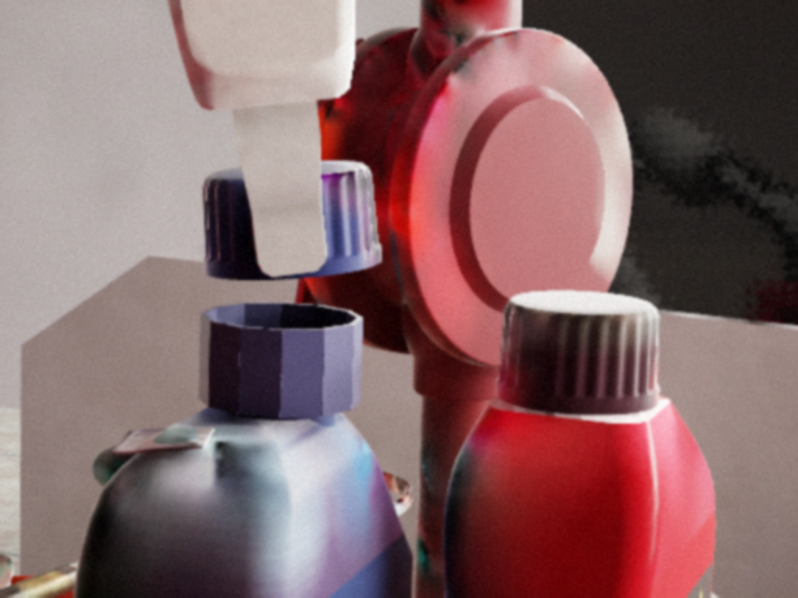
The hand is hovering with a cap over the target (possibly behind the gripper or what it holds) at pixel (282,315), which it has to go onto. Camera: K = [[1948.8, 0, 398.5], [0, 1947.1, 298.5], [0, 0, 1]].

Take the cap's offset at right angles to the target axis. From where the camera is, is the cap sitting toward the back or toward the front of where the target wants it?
back

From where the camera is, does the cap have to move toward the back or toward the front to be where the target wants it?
front

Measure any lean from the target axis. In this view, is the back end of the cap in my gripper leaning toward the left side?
Yes

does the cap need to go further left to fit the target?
yes

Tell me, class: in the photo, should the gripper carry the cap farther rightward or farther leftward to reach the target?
It should carry it farther leftward.
